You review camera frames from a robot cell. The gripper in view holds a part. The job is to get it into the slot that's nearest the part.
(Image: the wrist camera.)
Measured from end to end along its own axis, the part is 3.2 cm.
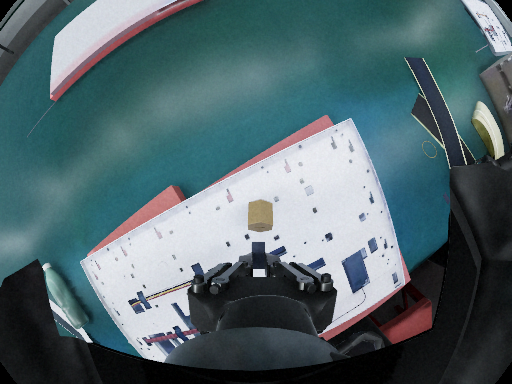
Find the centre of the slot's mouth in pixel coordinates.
(260, 227)

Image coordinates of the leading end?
(258, 241)

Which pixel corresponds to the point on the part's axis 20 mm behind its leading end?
(258, 258)

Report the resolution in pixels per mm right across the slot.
0.9

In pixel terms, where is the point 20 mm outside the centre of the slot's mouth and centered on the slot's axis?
(260, 243)

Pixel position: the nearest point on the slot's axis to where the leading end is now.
(260, 241)

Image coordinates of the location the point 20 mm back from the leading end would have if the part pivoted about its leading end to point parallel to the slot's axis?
(258, 258)

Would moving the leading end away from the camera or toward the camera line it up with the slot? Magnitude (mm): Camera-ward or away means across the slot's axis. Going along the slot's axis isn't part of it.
Can't tell exactly from this view: somewhere between 10.0 mm toward and 3.0 mm away. A closer look or another angle would help.
